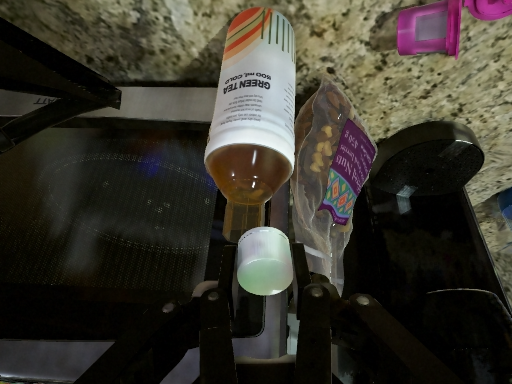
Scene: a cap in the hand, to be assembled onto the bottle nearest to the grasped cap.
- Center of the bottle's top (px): [243, 236]
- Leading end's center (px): [263, 245]
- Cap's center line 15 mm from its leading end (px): [263, 265]
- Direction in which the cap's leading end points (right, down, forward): [0.01, -0.60, 0.80]
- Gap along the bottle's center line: 9.0 mm
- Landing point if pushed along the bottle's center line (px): [264, 231]
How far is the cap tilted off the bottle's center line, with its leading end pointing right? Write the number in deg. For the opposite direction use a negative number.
-1.9
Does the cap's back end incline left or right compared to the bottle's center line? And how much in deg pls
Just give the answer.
Right, 1.9°
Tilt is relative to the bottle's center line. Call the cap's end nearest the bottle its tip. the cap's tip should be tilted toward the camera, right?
yes
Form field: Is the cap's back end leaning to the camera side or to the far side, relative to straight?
The back end leans 21.6° to the camera side.
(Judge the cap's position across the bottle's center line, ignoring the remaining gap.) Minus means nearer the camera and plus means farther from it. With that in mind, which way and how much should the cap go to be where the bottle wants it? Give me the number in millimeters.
+9.9 mm
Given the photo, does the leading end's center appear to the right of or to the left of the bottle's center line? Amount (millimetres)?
Right, 12.7 mm
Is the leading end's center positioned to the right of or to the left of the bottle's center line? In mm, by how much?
Right, 12.7 mm
